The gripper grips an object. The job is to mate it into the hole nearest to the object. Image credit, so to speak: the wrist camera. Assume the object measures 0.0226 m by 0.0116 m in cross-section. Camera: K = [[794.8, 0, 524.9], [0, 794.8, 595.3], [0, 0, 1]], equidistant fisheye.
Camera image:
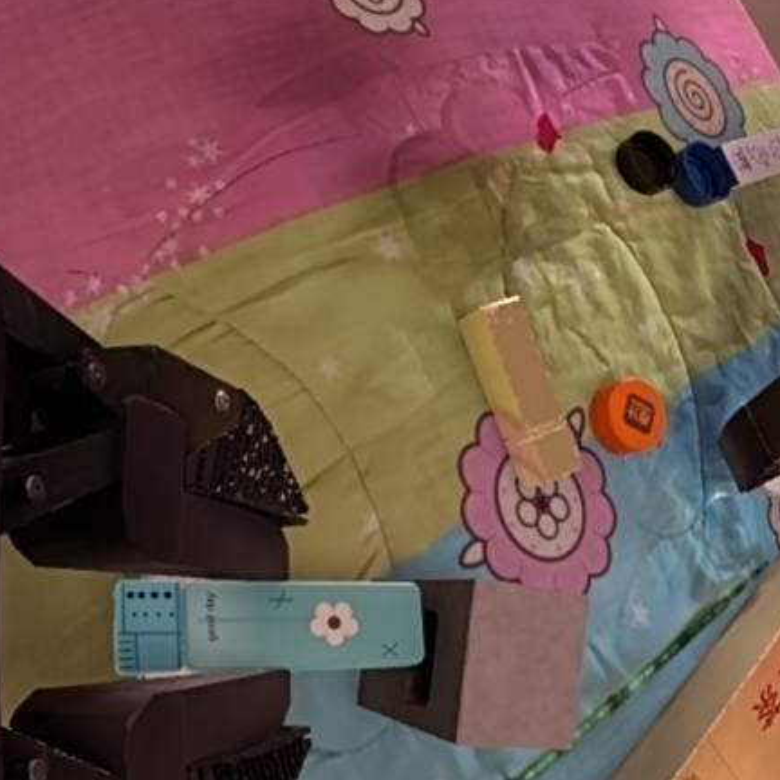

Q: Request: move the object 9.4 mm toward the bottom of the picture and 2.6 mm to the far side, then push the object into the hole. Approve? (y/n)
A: No. Tilt the object's tail end 7.3 deg toward the top of the picture, pivoting on its leading end. Twist it 10.4 deg clockwise, as seen from its tail end. Then make that move, and slide it straight in.
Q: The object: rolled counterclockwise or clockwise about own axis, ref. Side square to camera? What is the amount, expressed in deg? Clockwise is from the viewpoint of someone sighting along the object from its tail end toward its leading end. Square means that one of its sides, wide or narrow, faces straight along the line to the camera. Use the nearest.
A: 7.2 deg counterclockwise
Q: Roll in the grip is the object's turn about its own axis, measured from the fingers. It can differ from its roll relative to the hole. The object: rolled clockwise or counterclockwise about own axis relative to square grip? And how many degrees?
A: 7.6 deg counterclockwise
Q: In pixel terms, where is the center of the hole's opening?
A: (420, 658)
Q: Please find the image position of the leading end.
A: (417, 624)
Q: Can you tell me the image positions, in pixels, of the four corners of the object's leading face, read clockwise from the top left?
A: (406, 589), (422, 582), (427, 661), (412, 664)
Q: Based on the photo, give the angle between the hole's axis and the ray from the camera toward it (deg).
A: 65.0
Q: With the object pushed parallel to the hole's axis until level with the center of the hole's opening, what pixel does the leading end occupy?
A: (428, 625)
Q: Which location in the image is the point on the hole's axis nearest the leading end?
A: (409, 657)
